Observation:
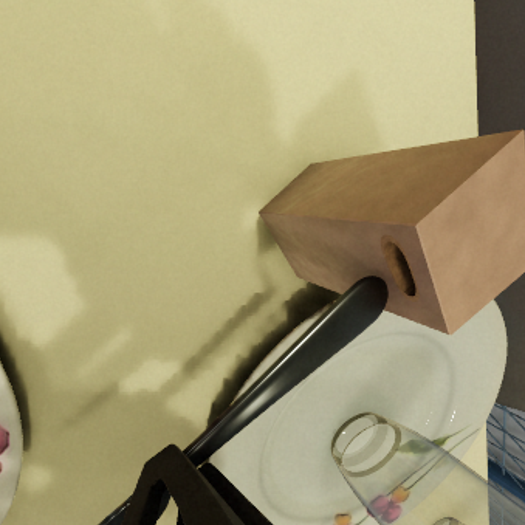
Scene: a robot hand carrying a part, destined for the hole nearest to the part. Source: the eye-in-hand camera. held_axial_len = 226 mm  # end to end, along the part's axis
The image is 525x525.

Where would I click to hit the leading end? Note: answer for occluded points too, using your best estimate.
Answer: (385, 284)
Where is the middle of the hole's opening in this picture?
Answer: (400, 270)
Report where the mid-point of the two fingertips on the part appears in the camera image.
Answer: (179, 463)
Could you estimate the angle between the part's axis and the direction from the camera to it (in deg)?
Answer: 61°
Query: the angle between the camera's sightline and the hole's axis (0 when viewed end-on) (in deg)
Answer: 61°
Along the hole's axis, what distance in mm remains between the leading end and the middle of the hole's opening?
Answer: 0.4 mm
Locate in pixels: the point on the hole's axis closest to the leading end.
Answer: (399, 271)
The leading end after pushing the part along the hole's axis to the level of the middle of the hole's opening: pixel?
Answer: (386, 283)
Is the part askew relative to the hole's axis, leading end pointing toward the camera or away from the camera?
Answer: away
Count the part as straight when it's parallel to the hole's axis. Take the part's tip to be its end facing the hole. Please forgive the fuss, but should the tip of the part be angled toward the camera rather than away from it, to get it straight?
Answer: Yes
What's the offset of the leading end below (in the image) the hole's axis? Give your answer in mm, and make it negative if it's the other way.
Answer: 0.3
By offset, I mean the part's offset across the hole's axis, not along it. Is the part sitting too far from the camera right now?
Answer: Yes
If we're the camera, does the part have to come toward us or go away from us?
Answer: toward us
